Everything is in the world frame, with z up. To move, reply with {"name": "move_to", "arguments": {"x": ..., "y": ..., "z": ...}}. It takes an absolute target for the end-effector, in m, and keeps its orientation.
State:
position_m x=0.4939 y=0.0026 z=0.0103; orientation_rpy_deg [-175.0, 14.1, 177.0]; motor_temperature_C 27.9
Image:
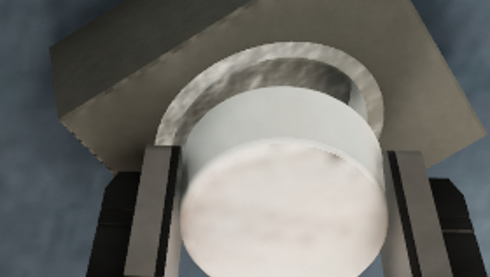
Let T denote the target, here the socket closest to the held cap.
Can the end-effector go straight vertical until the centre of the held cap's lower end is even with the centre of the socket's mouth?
{"name": "move_to", "arguments": {"x": 0.4939, "y": 0.0026, "z": 0.0030}}
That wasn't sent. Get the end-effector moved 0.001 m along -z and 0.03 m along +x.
{"name": "move_to", "arguments": {"x": 0.5239, "y": 0.0026, "z": 0.0093}}
